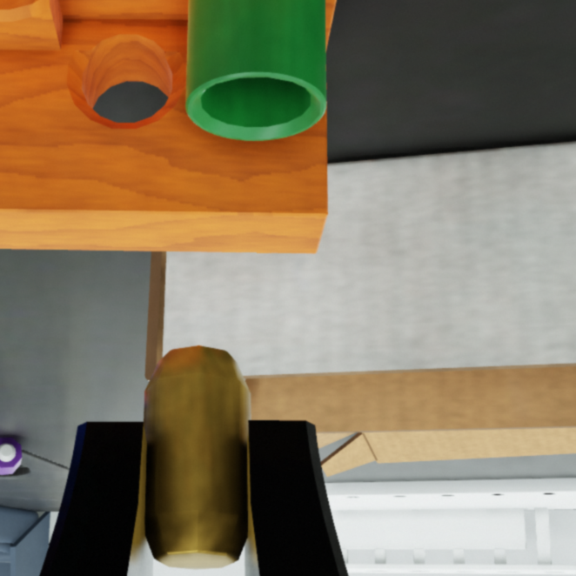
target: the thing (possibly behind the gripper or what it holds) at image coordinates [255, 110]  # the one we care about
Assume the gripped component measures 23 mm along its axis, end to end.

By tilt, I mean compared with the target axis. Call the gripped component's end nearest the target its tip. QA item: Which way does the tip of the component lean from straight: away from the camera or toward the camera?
The tip leans 9° away from the camera.
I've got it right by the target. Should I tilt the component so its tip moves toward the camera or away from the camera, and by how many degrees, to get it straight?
Tip toward the camera, 9°
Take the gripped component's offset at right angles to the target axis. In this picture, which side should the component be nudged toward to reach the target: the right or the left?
It should be nudged toward the right.
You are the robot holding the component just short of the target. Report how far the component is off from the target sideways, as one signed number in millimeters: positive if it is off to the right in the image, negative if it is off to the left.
-6.5 mm
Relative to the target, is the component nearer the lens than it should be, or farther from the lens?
Nearer
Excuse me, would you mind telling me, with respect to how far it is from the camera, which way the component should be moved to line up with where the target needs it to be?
Farther from the camera
